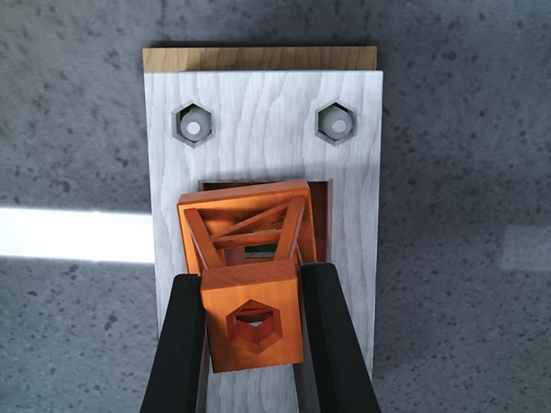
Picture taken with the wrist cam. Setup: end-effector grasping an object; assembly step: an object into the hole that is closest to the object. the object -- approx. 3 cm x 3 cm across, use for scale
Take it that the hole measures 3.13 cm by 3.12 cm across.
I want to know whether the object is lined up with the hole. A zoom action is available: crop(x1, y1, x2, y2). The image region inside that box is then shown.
crop(120, 70, 420, 370)
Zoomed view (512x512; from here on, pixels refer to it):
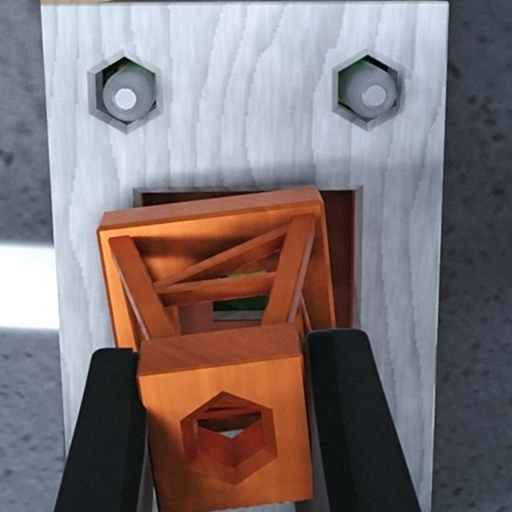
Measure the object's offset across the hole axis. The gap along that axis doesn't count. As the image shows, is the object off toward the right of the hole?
No
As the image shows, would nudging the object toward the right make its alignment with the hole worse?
No
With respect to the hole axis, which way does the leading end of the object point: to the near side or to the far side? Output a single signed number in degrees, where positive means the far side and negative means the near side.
-3
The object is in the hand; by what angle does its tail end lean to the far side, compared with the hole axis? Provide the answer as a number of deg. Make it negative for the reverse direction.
+3
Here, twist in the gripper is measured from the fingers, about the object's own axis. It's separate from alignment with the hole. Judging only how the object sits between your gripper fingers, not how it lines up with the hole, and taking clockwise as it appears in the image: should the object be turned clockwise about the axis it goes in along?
Yes
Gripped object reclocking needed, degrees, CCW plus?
-7°
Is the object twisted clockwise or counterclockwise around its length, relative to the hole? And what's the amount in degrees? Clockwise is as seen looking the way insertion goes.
Counterclockwise, 6°
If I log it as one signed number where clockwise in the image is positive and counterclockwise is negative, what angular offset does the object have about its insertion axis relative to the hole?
-6°
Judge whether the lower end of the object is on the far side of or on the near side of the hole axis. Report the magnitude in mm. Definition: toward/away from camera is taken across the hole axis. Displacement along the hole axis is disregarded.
Near side, 1.2 mm
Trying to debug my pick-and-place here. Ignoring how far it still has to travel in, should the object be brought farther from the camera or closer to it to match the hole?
Farther
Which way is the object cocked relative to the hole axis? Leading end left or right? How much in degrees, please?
Left, 1°
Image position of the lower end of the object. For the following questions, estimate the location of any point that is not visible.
(222, 298)
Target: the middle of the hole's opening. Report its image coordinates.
(249, 296)
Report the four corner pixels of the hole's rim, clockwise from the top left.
(135, 190), (359, 187), (356, 395), (143, 400)
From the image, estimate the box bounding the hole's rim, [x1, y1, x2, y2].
[135, 187, 359, 400]
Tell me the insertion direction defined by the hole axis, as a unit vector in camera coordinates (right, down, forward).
[-0.04, -0.23, 0.97]
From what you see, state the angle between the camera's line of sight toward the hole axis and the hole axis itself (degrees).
17°
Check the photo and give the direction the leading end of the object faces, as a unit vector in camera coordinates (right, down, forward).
[-0.06, -0.29, 0.95]
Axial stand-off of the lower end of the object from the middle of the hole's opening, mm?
4.5 mm
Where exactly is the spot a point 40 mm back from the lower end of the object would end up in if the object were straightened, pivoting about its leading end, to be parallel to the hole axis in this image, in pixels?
(222, 413)
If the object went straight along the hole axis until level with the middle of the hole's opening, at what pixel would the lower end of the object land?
(222, 289)
